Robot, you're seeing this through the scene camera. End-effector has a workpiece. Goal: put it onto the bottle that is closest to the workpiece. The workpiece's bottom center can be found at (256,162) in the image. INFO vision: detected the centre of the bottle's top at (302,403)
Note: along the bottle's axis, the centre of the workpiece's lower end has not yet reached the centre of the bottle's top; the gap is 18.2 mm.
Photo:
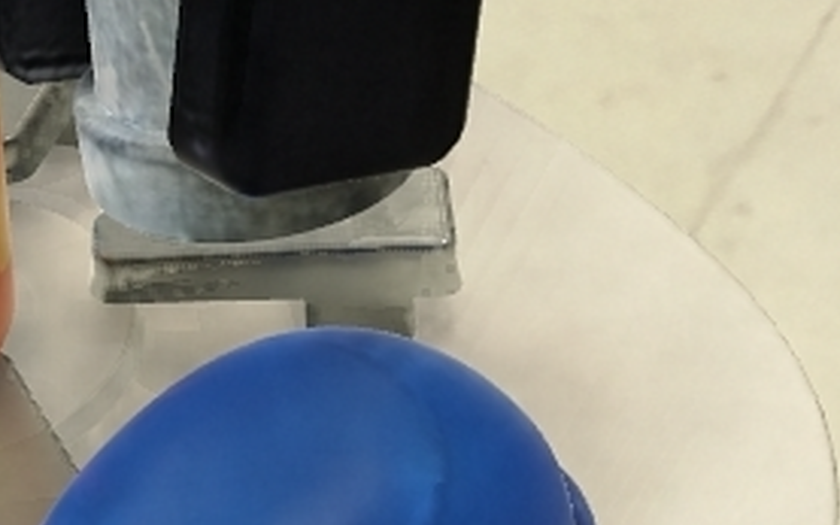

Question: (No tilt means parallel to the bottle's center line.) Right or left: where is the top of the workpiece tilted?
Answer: left
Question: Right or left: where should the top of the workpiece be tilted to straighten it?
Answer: right
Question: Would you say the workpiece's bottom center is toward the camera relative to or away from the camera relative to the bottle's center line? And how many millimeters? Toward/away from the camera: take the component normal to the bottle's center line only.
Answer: Away, 7.3 mm
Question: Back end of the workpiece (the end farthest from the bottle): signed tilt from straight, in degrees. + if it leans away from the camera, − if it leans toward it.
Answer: 11°
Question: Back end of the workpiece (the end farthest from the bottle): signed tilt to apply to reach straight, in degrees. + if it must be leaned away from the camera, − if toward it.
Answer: -11°
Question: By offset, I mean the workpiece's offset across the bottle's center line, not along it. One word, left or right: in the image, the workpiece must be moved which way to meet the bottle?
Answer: right
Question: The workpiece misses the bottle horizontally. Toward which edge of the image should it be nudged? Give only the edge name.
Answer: right
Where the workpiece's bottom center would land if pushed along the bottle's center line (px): (269,342)
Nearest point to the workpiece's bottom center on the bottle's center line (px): (291,222)
